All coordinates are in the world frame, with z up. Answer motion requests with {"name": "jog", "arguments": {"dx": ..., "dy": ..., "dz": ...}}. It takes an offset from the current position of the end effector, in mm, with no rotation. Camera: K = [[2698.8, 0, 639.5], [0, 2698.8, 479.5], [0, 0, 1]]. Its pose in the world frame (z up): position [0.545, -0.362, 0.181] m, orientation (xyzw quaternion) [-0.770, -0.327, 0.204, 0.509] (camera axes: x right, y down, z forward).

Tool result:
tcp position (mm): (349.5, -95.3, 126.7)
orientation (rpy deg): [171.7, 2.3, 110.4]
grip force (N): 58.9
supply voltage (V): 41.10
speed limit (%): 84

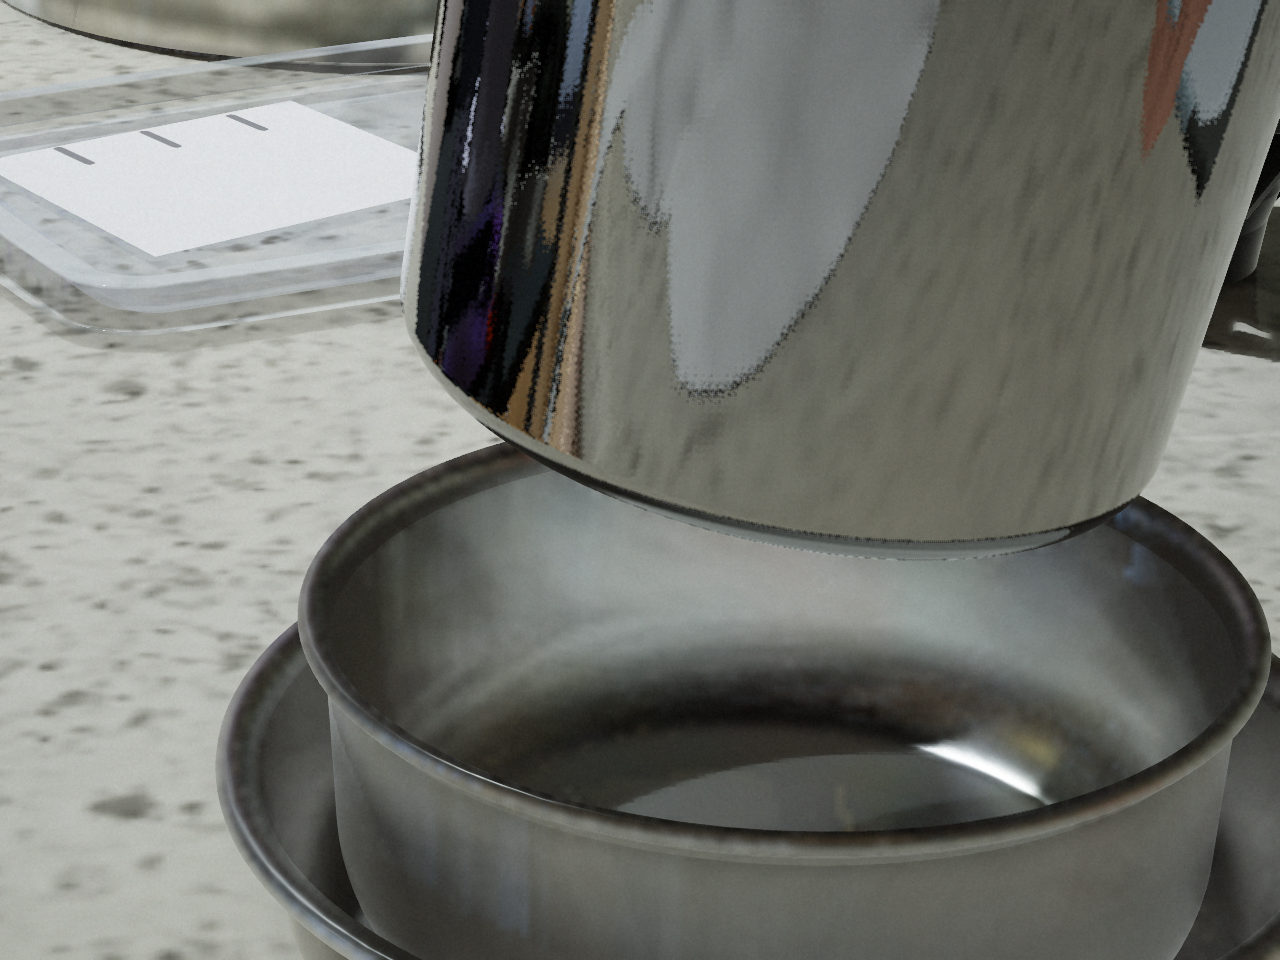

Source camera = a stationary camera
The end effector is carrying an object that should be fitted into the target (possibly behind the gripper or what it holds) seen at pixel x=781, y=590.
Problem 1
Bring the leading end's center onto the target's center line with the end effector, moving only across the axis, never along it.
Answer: {"name": "jog", "arguments": {"dx": 8.3, "dy": -7.1, "dz": 0.0}}
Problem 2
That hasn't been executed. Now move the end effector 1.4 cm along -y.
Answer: {"name": "jog", "arguments": {"dx": 0.0, "dy": -14.0, "dz": 0.0}}
